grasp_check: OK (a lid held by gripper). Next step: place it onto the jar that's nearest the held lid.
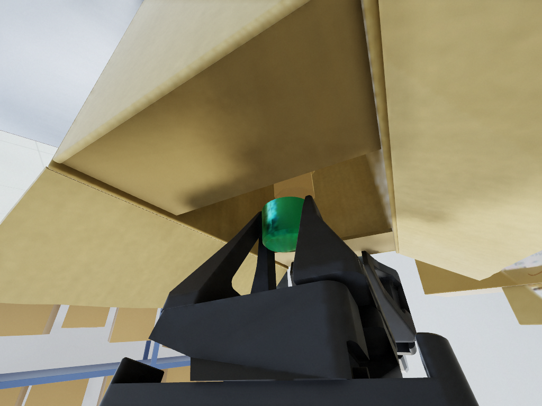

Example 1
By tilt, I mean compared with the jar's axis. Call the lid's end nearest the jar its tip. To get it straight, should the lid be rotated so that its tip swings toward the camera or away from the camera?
Toward the camera

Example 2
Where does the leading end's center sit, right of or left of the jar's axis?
Left

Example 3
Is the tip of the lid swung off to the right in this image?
No.

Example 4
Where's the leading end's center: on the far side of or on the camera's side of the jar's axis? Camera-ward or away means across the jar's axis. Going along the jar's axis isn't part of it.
Far side

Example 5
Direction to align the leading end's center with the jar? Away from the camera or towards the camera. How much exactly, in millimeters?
Towards, 3.1 mm

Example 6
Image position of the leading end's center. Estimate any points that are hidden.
(286, 210)

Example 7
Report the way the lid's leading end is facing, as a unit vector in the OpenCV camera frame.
[-0.06, -0.82, 0.56]

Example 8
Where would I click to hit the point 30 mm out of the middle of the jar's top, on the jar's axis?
(299, 241)

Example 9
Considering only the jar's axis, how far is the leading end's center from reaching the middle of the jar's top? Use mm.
7.6 mm

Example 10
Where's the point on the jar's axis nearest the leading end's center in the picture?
(295, 207)

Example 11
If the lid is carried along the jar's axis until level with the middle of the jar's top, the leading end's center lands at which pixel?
(285, 200)
